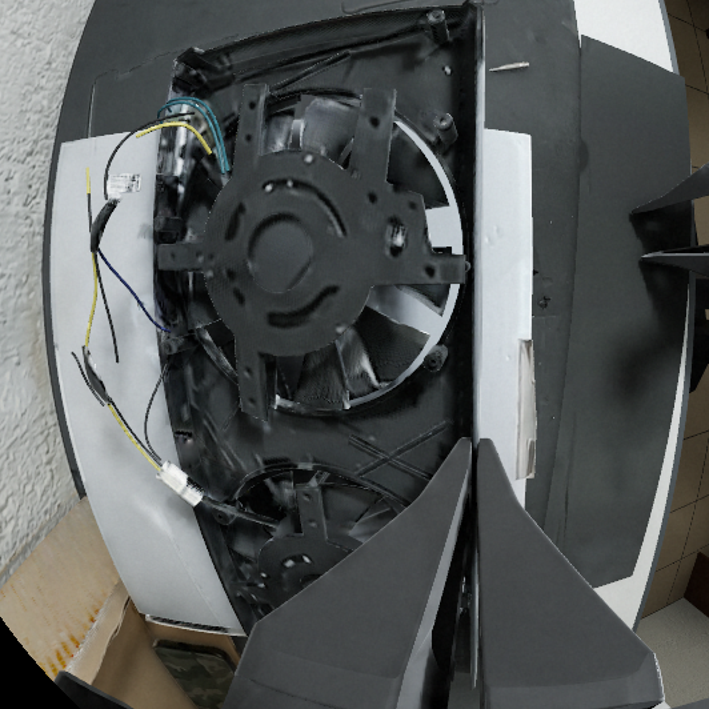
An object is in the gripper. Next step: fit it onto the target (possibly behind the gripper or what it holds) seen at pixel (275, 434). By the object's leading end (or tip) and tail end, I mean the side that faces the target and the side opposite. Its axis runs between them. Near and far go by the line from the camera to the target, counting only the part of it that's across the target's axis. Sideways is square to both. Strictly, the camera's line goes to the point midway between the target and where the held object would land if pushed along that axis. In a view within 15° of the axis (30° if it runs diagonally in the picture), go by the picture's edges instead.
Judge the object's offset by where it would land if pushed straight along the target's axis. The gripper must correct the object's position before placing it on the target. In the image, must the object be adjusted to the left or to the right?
To the left

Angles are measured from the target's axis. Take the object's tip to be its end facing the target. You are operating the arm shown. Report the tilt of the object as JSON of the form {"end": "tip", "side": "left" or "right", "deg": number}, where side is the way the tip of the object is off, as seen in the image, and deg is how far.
{"end": "tip", "side": "right", "deg": 17}

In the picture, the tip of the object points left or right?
right

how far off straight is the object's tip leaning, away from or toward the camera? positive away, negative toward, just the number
-11°

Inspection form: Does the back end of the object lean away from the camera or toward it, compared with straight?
The back end leans 11° away from the camera.

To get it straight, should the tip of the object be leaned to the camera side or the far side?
Lean it 11° to the far side.

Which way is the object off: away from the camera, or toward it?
toward

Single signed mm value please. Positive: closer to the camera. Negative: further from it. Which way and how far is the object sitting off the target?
17.7

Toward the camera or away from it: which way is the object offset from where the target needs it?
Toward
